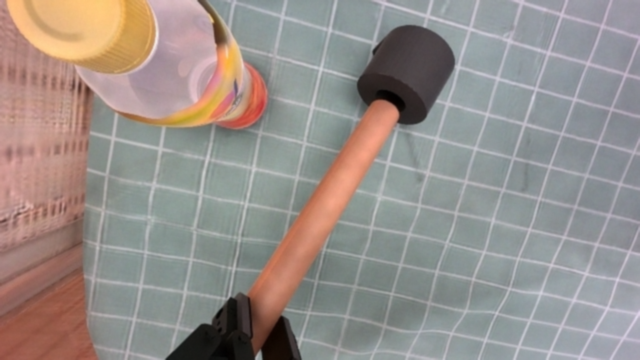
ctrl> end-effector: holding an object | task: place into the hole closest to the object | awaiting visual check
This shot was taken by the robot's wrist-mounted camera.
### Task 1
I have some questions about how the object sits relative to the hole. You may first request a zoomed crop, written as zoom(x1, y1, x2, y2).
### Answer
zoom(310, 50, 440, 180)
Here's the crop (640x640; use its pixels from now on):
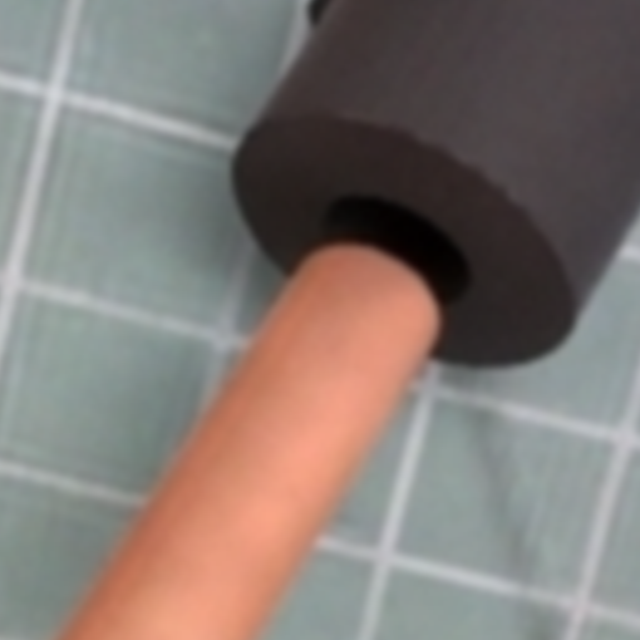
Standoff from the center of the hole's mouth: 8 mm
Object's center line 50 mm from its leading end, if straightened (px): (226, 533)
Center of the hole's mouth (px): (394, 252)
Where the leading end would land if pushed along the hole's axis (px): (398, 254)
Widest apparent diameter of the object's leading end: 144 px
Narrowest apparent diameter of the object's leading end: 89 px
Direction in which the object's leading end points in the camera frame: [0.52, -0.80, 0.30]

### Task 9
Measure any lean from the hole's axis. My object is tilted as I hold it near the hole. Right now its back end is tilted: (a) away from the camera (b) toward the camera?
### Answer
b

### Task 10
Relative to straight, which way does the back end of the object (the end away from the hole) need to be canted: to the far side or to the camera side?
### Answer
Far side
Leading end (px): (374, 292)
